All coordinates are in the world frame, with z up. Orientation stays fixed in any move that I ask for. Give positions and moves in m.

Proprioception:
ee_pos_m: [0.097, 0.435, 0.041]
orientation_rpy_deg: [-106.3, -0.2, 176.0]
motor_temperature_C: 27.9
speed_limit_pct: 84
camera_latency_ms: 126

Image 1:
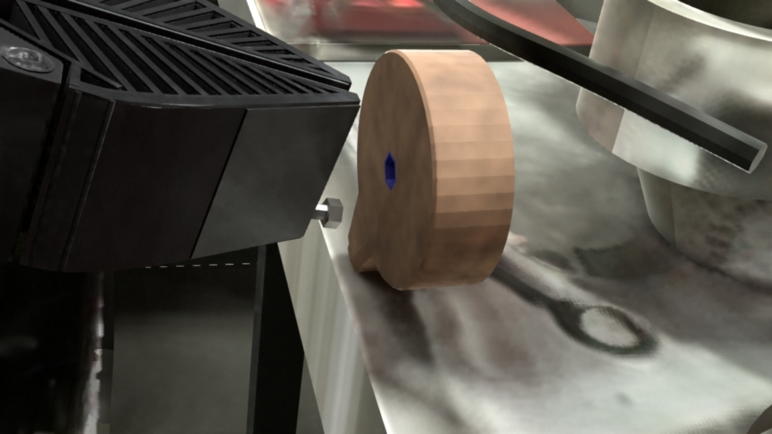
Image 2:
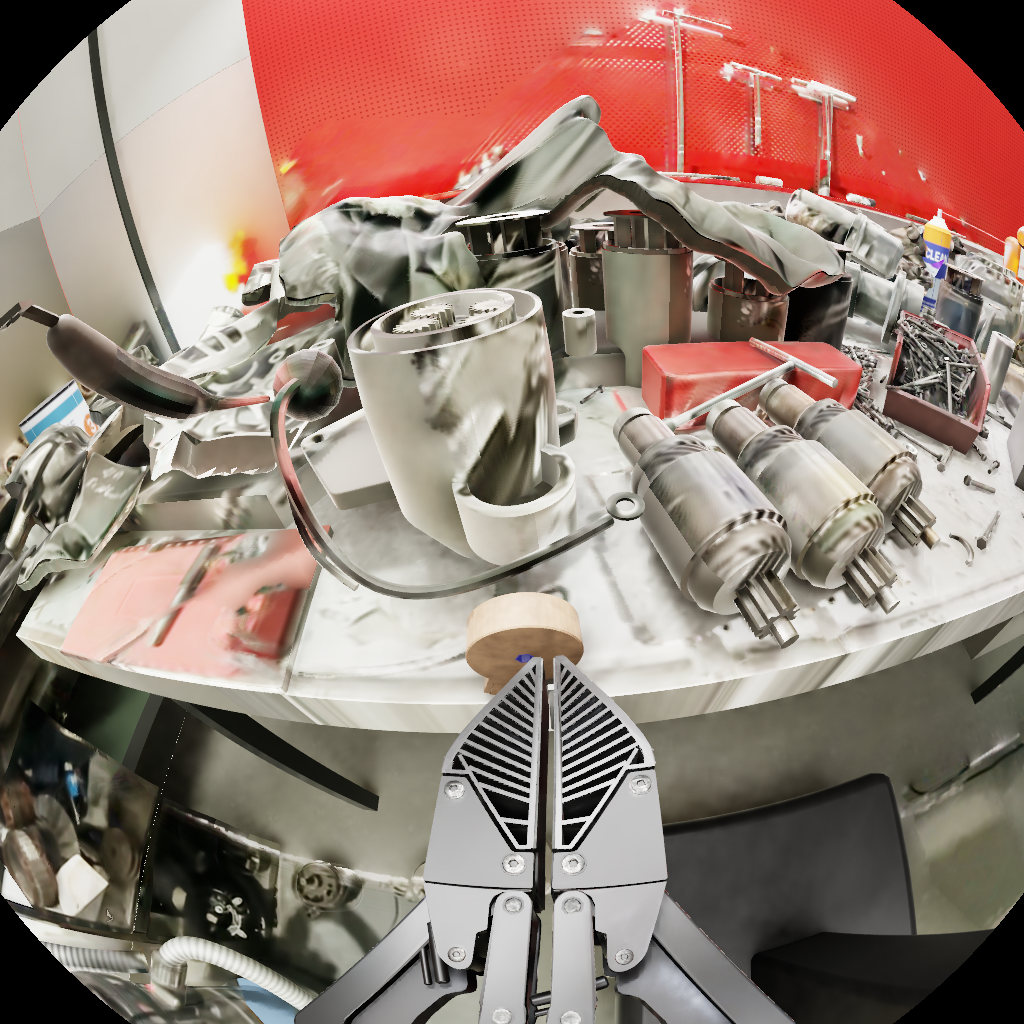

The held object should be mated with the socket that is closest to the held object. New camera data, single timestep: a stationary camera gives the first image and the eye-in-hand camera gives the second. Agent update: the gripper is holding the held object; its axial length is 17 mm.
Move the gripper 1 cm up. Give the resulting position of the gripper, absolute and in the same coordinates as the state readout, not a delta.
[0.097, 0.435, 0.051]
